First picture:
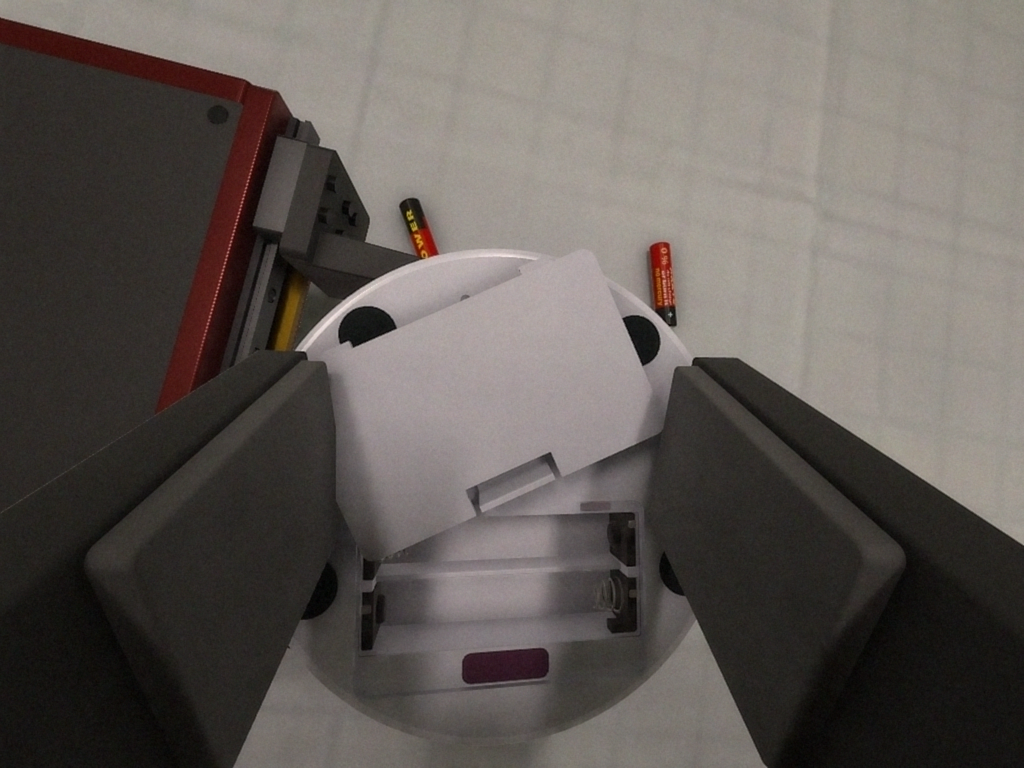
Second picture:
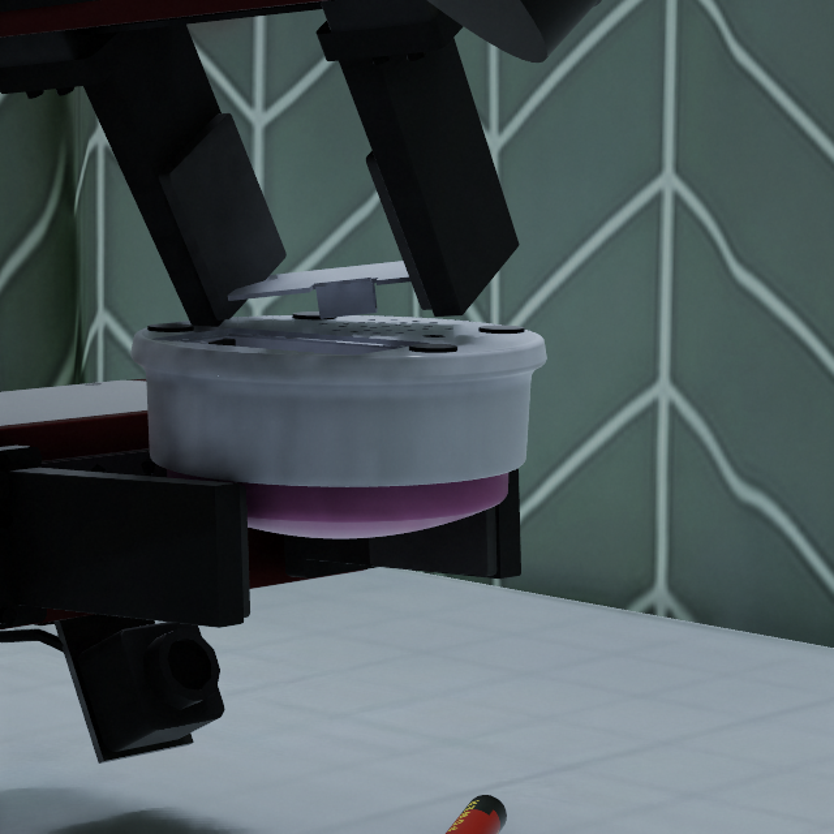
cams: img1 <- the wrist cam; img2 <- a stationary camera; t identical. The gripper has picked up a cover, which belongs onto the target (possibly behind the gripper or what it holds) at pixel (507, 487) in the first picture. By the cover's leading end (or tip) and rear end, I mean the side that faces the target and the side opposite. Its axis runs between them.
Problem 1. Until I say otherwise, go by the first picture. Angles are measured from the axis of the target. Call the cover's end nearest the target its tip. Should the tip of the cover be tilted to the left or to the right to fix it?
The tip should be tilted to the left.
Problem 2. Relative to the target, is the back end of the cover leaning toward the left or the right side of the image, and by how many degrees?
Toward the left side, 6 degrees
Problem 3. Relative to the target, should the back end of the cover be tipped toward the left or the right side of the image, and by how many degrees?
Toward the right side, 6 degrees
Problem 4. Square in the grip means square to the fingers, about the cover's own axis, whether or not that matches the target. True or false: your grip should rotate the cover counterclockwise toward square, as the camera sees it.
False
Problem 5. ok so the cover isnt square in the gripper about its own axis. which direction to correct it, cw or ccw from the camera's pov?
cw
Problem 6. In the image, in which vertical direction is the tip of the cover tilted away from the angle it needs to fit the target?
Up
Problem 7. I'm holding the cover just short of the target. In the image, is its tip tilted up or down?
Up
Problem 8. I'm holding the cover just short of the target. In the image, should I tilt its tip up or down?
Down
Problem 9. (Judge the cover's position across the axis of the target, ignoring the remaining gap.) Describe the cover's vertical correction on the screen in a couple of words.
Move it down
